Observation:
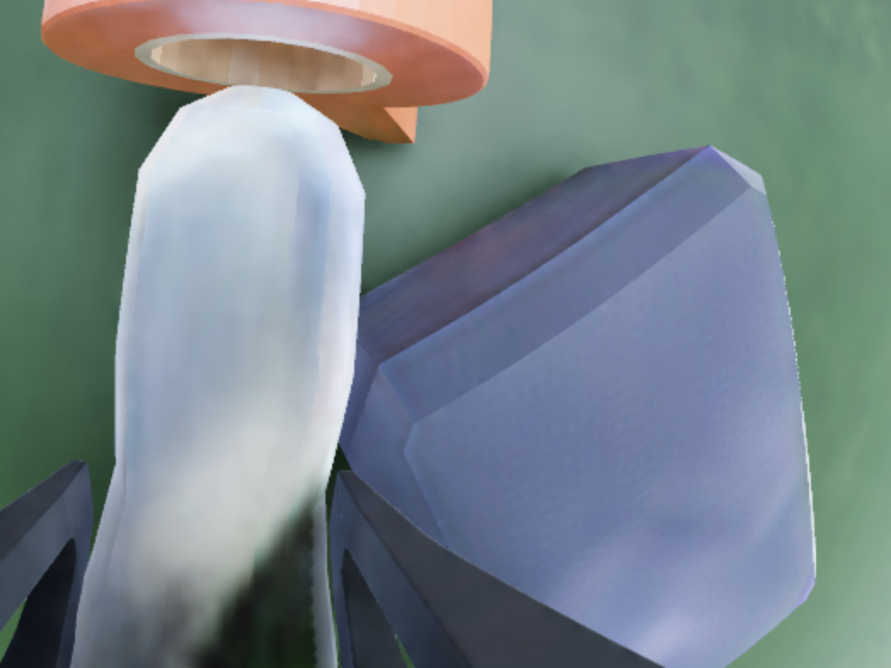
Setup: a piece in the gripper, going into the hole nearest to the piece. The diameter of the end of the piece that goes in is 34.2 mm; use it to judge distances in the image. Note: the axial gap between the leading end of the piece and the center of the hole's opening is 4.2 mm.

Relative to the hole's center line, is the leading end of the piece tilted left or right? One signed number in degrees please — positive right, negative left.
0.1
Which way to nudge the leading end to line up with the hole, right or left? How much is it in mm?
left, 0.1 mm
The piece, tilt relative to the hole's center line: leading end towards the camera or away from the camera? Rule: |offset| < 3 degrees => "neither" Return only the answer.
neither
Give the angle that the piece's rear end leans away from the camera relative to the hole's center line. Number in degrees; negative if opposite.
1.0
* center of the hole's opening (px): (262, 67)
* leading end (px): (261, 91)
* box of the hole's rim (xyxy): [151, 38, 376, 90]
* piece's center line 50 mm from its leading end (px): (227, 410)
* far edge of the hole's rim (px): (260, 87)
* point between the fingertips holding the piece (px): (211, 493)
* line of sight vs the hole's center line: 78.0 degrees
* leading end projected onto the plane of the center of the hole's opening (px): (263, 65)
